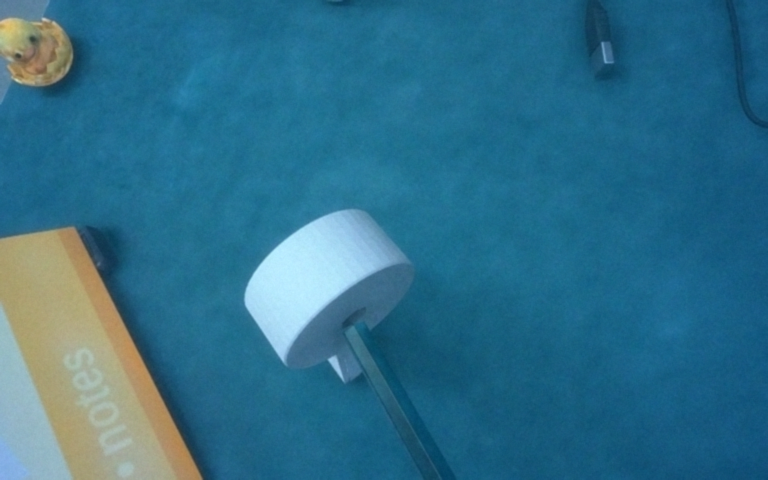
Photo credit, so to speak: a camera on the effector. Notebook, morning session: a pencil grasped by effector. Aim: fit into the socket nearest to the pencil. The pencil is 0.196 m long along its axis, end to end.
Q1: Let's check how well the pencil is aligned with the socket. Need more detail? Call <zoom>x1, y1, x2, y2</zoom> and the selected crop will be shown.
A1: <zoom>300, 280, 460, 440</zoom>
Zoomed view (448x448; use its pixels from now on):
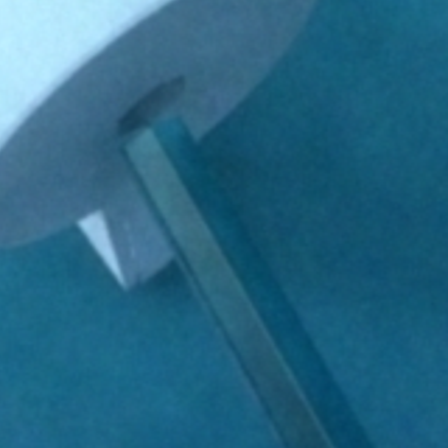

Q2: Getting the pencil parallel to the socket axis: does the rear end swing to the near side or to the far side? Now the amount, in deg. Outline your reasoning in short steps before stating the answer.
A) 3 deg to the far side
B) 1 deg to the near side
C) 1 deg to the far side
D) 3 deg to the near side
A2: If it were straight, the pencil would be seen about 74° from end-on
It's seen about 71° from end-on
Its rear end leans 74 - 71 = 3° to the near side, so its leading end points to the far side
Answer: A

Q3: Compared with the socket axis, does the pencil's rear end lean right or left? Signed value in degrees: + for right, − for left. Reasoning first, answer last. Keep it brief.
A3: Leading end at (150,137)
30 mm back along its center line: (291,385)
If it were straight, that would be at (323,363)
The difference has a component of 38.5 px left
At about 10.05 px/mm, that's 38.5 / 10.05 = 3.8 mm
Its rear end leans asin(3.8 / 30) = 7° that way, so its leading end points right
Answer: -7

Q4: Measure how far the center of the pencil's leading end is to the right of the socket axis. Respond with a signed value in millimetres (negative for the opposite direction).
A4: -2.3

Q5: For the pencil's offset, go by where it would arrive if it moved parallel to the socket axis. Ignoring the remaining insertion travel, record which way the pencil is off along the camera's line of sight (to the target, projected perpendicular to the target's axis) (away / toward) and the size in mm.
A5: Toward, 7.9 mm

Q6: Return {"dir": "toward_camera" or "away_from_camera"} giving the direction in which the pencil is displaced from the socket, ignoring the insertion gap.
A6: {"dir": "toward_camera"}
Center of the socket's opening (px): (151,106)
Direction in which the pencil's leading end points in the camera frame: [-0.50, -0.75, 0.44]
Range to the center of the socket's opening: 16.1 cm
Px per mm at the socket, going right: 8.6
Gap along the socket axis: 5.2 mm
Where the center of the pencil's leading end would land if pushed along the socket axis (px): (123,101)
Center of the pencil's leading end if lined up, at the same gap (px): (178,140)
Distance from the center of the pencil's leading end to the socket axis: 8.3 mm
